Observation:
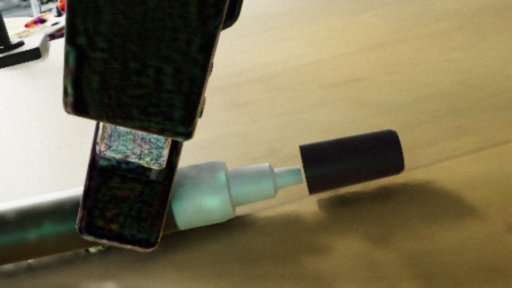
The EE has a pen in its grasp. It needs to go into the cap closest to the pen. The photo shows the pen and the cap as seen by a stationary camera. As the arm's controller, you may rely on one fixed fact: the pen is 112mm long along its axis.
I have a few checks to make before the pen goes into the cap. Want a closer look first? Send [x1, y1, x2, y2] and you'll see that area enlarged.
[190, 110, 330, 250]
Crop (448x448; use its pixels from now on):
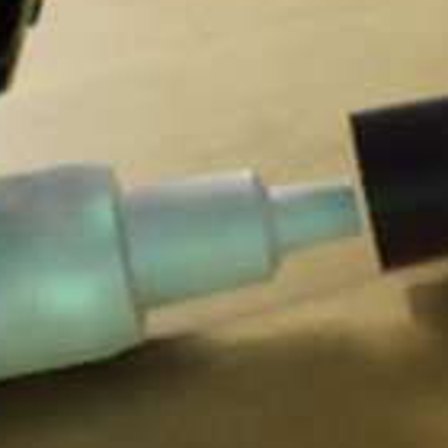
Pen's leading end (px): [357, 206]
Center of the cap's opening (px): [365, 193]
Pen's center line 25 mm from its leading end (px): [74, 262]
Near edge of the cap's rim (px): [366, 193]
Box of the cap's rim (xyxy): [351, 128, 379, 259]
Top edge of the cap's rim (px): [351, 127]
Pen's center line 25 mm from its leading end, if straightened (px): [75, 265]
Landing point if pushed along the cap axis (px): [367, 203]
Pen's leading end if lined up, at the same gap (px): [355, 195]
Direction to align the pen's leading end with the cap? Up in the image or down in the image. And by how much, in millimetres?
Up, 0.9 mm
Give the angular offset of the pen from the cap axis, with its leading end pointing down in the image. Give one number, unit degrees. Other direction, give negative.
0
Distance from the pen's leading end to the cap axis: 2.0 mm
